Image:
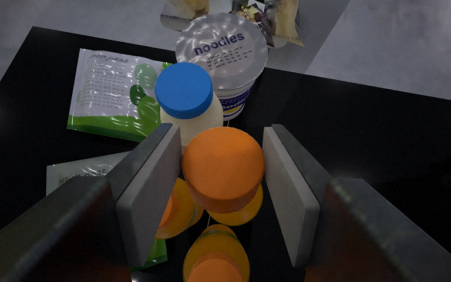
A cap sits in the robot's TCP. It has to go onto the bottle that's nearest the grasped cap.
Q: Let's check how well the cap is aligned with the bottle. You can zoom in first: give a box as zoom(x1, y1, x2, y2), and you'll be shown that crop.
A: zoom(180, 130, 290, 240)
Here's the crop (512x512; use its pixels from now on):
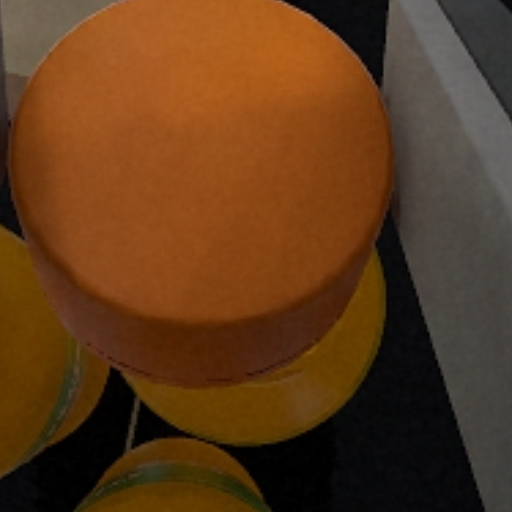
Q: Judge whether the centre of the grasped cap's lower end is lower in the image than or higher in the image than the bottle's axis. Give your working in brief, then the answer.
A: Bottom at [199, 219], bottle at [259, 275]
Gap along the axis ≈ 39.0 mm
Pushed straight on, it lands at [196, 259]
Its miss has a component of 16.1 px up in the image
Scale that way ≈ 7.6 px/mm
Offset = 16.1 / 7.6 = 2.1 mm
Final answer: Higher
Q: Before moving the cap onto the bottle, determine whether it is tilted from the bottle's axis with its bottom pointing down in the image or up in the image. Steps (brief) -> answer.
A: Bottom at [199, 219]
10 mm back along its center line: [201, 174]
If it were straight, that would be at [200, 203]
The difference has a component of 29.3 px up in the image
At about 11.3 px/mm, that's 29.3 / 11.3 = 2.6 mm
Its tail end leans asin(2.6 / 10) = 15° that way, so its bottom points down in the image
Final answer: Down
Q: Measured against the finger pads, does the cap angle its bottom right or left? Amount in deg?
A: Left, 1°
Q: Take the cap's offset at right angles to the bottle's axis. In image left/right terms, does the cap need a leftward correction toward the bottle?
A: No
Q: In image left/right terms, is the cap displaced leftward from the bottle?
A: Yes
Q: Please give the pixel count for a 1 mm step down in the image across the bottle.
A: 7.6
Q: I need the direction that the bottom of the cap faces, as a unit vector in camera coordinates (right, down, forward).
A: [-0.03, 0.53, 0.84]
